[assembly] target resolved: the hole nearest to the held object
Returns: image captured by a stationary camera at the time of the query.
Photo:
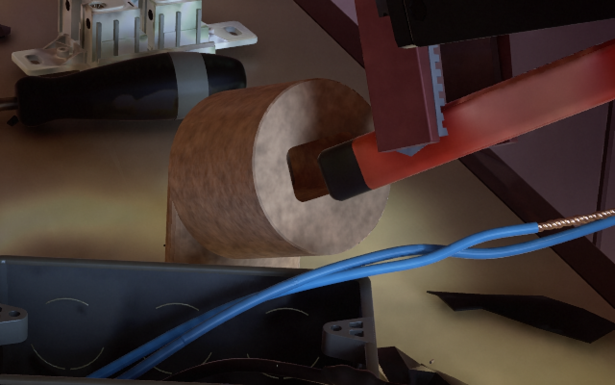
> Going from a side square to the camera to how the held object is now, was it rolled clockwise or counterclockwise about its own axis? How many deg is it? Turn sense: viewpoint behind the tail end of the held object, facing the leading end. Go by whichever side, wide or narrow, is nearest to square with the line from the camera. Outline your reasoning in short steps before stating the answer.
Across its leading end, its midline runs from [337, 147] to [355, 194]
Square to the camera, that would run from [337, 147] to [355, 194]
So it's rolled about 0°
=> 0 degrees
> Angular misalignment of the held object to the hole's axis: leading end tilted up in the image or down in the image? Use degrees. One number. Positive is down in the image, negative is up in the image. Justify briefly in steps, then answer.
Leading end at [346, 170]
50 mm back along its center line: [477, 119]
If it were straight, that would be at [462, 160]
The difference has a component of 39.0 px up in the image
At about 3.69 px/mm, that's 39.0 / 3.69 = 10.6 mm
Its tail end leans asin(10.6 / 50) = 12° that way, so its leading end points down in the image
=> +12
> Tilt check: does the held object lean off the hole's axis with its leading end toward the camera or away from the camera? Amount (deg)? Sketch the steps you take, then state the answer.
If it were straight, the held object would be seen about 39° from end-on
It's seen about 50° from end-on
Its tail end leans 50 - 39 = 11° away from the camera, so its leading end points toward the camera
=> toward, 11 degrees
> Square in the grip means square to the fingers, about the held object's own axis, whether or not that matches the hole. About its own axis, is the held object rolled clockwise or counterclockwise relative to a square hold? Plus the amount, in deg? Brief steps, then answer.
Across its leading end, its midline runs from [337, 147] to [355, 194]
Square in the fingers, that would run from [341, 146] to [351, 194]
So it's rolled about 13° counterclockwise
=> counterclockwise, 13 degrees
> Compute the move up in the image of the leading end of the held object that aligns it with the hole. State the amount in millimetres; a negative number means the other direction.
+1.8
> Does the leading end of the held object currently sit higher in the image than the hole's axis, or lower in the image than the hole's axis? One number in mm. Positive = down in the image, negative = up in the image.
+1.8
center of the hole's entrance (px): [324, 166]
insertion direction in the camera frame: [-0.61, 0.05, 0.79]
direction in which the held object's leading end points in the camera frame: [-0.71, 0.27, 0.65]
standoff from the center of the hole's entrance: 9.5 mm
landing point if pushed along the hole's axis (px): [325, 172]
